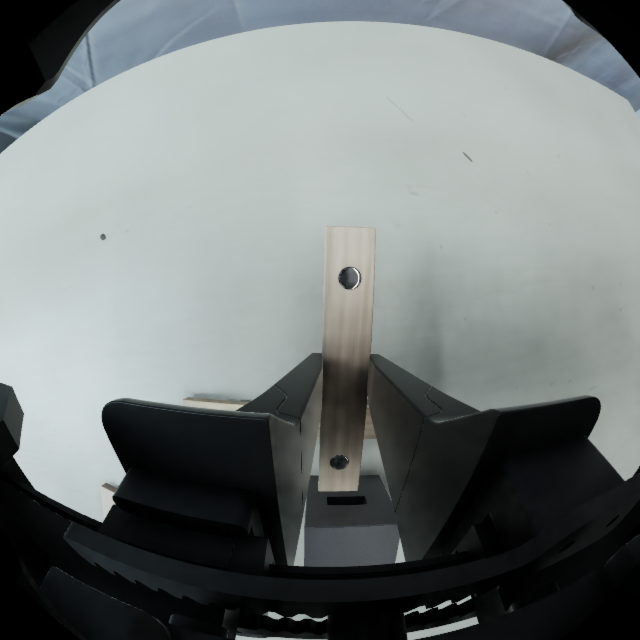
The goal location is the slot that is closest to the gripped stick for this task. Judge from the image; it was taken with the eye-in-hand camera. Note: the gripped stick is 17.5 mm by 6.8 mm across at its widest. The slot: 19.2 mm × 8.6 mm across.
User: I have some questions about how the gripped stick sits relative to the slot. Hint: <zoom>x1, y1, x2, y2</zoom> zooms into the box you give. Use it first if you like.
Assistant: <zoom>220, 310, 450, 540</zoom>
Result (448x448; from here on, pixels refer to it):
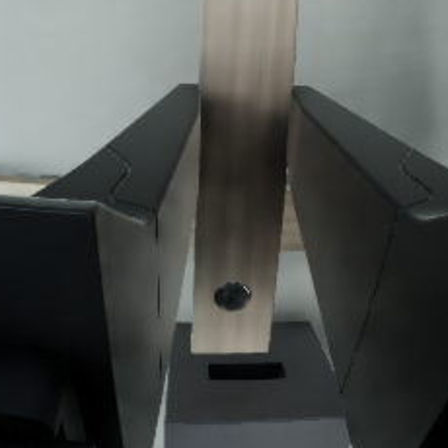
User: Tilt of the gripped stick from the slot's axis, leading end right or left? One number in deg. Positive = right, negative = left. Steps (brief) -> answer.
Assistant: Leading end at (229, 344)
50 mm back along its center line: (241, 152)
If it were straight, that would be at (238, 137)
The difference has a component of 4.6 px right
At about 4.89 px/mm, that's 4.6 / 4.89 = 0.9 mm
Its rear end leans asin(0.9 / 50) = 1° that way, so its leading end points left
Answer: -1
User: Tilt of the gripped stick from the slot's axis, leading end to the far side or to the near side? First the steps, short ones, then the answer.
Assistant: If it were straight, the gripped stick would be seen about 61° from end-on
It's seen about 48° from end-on
Its rear end leans 61 - 48 = 13° to the near side, so its leading end points to the far side
Answer: Far side
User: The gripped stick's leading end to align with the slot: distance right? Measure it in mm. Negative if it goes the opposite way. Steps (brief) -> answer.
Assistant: Leading end at (229, 344), slot at (246, 371)
Gap along the axis ≈ 12.7 mm
Pushed straight in, it lands at (227, 388)
Its miss has a component of 18.6 px left
Scale that way ≈ 4.08 px/mm
Offset = 18.6 / 4.08 = 4.6 mm
Answer: 4.6
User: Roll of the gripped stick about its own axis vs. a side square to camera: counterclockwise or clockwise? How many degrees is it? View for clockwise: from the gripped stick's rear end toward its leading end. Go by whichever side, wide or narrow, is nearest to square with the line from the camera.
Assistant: Counterclockwise, 6°
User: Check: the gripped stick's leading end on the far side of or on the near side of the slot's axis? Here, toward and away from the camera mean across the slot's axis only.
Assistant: Near side
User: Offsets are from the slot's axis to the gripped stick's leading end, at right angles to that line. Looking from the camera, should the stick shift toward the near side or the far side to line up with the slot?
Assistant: Far side
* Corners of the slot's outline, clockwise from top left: (208, 363), (282, 362), (287, 378), (209, 380)
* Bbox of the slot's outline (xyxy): [208, 362, 287, 380]
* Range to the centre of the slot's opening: 15.4 cm
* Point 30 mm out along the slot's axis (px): (253, 266)
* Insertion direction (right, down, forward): [-0.03, 1.00, -0.06]
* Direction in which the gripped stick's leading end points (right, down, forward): [-0.02, 0.99, 0.17]
